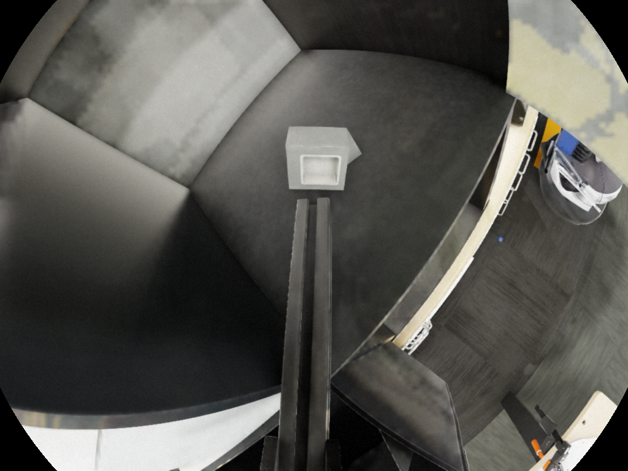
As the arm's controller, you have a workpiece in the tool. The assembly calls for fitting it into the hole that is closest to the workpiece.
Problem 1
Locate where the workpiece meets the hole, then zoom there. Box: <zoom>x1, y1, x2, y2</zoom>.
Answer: <zoom>230, 110, 410, 290</zoom>
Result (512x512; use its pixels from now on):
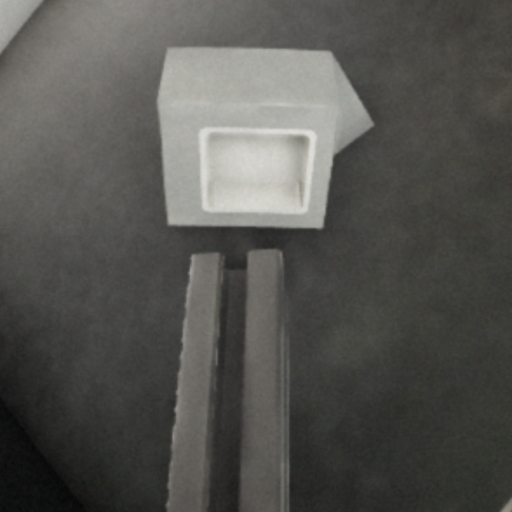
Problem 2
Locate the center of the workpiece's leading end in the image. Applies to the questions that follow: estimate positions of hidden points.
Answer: (241,281)
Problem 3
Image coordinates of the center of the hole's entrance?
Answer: (256,172)
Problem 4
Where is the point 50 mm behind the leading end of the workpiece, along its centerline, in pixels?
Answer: (234,437)
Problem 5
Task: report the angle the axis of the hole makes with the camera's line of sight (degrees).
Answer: 40°
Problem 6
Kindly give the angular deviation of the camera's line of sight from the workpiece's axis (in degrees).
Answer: 49°
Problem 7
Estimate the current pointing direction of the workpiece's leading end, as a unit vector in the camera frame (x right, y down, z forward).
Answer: [0.03, -0.82, 0.57]
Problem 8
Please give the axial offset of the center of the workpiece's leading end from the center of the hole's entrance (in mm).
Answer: 27.4 mm
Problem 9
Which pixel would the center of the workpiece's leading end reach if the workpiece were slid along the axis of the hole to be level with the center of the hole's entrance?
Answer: (242,214)
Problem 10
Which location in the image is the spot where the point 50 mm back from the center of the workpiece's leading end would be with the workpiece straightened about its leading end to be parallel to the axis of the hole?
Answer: (237,438)
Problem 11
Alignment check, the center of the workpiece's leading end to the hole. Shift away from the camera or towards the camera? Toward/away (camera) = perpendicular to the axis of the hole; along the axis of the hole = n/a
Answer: towards
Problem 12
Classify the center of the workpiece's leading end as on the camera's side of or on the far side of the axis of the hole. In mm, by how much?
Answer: far side, 17.3 mm
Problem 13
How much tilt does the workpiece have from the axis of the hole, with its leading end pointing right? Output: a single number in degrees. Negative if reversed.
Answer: 1
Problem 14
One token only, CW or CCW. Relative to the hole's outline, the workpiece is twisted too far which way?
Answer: CCW
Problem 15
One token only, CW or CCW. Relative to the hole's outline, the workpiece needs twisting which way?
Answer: CW
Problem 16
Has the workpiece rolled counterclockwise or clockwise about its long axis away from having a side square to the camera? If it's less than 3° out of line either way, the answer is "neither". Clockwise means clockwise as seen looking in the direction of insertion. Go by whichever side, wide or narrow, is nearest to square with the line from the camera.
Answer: counterclockwise
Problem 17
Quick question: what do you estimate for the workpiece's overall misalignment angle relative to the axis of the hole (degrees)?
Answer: 1°
